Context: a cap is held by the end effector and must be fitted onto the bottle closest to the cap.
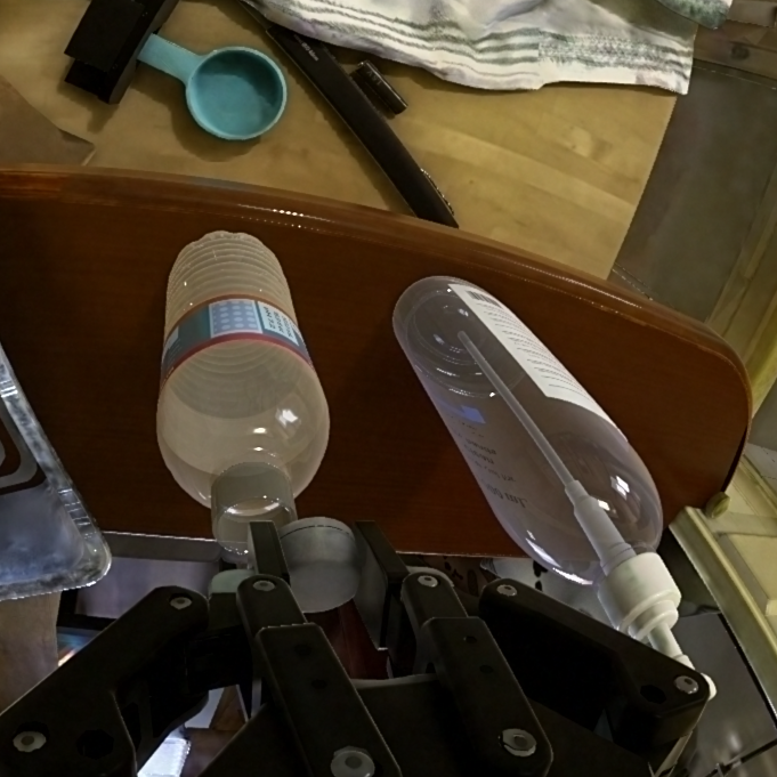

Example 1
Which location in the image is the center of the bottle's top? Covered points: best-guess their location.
(255, 527)
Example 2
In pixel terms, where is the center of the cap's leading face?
(310, 547)
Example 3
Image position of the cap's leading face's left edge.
(265, 554)
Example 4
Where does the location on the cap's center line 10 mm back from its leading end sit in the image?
(315, 573)
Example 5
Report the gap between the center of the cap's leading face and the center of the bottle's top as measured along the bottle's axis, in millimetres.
8.5
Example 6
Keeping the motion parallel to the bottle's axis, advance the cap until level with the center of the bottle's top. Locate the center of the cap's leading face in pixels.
(306, 526)
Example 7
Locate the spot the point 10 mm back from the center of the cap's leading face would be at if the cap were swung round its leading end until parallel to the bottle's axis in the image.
(315, 573)
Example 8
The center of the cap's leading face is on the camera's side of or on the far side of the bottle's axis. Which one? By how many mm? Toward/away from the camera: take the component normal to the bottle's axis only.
3.2 mm to the far side
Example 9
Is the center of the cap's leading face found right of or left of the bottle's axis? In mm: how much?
15.3 mm right
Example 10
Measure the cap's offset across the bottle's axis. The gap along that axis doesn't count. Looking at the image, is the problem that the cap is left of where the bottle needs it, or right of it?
It's right of it.
